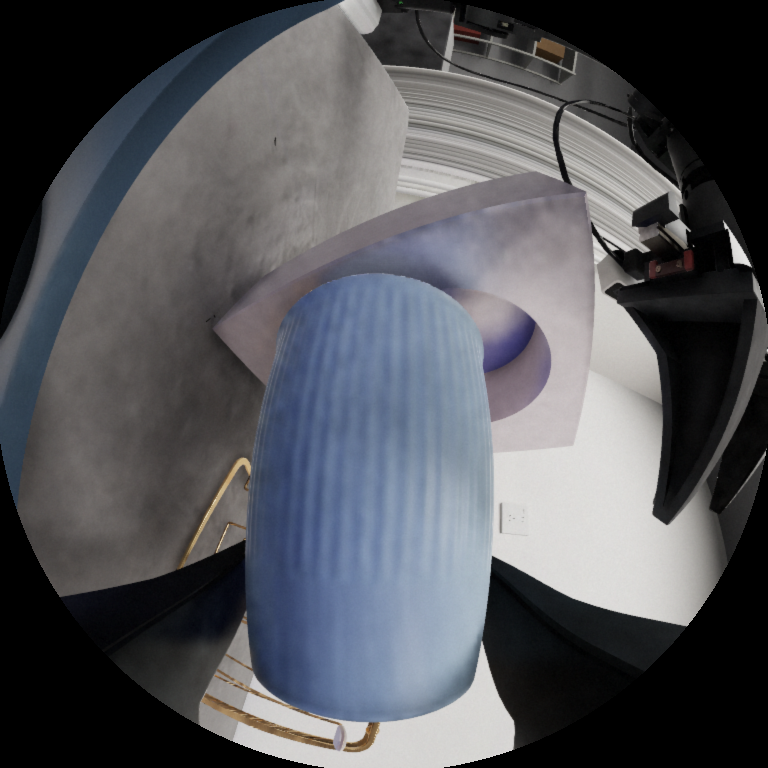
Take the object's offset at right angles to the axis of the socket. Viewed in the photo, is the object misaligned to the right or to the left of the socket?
Left
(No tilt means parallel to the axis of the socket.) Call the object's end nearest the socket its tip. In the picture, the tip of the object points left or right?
left
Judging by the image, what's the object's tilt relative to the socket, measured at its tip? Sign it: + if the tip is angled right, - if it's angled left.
-12°
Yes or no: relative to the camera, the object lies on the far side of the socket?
No
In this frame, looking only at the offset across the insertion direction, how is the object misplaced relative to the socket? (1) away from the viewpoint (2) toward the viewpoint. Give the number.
2
